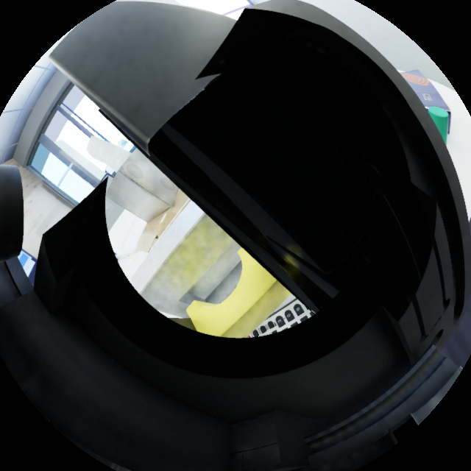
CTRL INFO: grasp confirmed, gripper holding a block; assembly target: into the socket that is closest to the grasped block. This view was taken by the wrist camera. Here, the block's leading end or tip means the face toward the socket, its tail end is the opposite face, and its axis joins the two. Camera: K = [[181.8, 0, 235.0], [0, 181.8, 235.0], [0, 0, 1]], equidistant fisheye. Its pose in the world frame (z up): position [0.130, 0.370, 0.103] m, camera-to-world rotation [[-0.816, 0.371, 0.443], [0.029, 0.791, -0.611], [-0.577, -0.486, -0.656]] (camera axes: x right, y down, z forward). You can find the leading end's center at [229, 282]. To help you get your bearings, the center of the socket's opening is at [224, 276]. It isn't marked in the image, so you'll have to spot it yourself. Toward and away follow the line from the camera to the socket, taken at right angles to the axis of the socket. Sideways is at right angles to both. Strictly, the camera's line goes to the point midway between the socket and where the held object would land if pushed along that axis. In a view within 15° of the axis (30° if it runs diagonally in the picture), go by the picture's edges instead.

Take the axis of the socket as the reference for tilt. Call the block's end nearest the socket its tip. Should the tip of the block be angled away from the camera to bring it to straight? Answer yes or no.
yes
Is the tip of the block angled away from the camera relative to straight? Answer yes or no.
no
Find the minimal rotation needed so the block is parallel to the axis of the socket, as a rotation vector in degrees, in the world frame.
[4, 3, 2]
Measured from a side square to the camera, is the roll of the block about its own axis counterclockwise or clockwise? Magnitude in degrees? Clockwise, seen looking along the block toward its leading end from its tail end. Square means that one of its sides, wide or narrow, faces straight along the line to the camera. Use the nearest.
Counterclockwise, 22.3°
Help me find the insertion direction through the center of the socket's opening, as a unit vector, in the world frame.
[0.56, -0.83, 0.00]
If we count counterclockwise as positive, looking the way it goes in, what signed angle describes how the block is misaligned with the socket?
4.2°
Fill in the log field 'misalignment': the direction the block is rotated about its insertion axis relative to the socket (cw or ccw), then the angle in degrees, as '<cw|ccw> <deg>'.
ccw 4.2
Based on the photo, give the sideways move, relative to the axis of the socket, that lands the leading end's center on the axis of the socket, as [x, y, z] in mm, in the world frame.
[-0.1, -0.1, -0.1]
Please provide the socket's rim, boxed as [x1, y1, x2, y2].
[178, 228, 267, 311]
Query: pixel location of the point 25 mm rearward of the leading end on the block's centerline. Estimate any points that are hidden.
[251, 312]
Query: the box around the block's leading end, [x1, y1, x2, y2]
[185, 237, 270, 313]
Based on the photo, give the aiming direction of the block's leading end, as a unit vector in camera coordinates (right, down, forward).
[-0.51, -0.52, 0.69]
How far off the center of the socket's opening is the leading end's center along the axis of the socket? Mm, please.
6.5 mm
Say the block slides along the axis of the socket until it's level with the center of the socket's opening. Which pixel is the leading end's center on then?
[224, 276]
